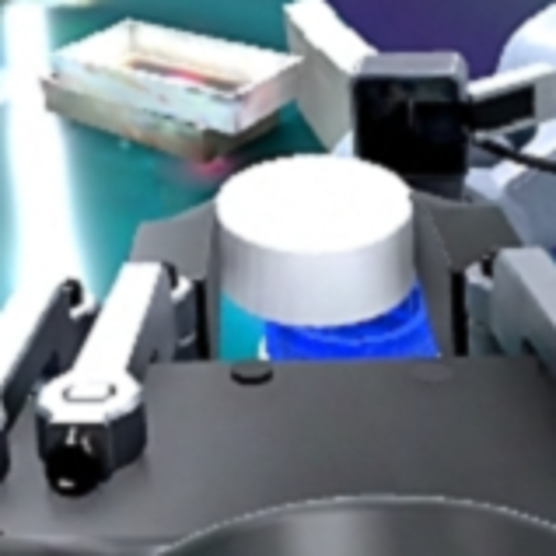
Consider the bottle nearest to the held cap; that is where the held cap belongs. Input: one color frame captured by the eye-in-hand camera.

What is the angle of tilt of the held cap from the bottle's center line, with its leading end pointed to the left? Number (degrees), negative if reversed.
0
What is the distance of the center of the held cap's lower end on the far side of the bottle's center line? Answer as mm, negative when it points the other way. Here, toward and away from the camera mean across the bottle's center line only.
2
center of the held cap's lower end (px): [316, 271]
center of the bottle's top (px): [349, 296]
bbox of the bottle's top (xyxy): [267, 253, 432, 345]
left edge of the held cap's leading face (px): [217, 272]
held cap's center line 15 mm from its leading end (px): [313, 197]
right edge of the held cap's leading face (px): [417, 270]
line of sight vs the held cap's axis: 60 deg
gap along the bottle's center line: 4 mm
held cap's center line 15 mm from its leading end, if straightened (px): [313, 198]
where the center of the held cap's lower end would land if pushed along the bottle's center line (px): [317, 291]
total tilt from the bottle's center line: 1 deg
